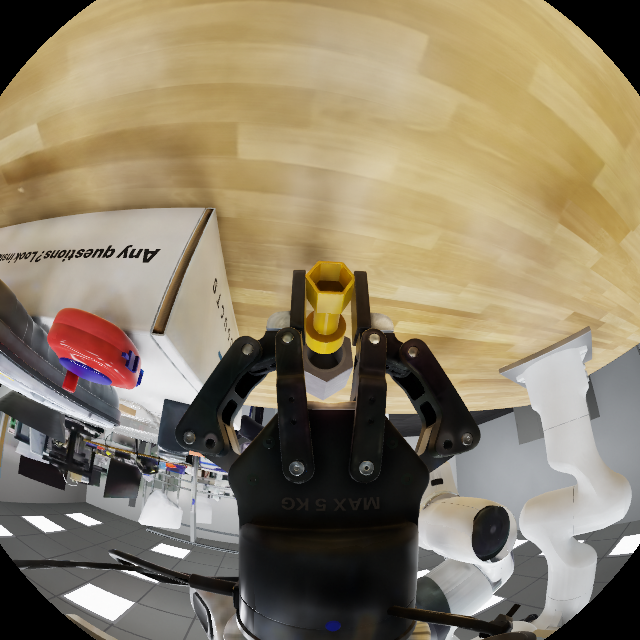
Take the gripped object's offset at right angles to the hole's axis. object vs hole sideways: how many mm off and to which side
2.2 mm, left
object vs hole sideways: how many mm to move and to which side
2.2 mm, right
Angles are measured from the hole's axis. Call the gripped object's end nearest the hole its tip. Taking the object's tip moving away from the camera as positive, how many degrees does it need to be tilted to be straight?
1.7°
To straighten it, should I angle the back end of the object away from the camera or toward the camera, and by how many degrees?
Toward the camera, 1.7 degrees
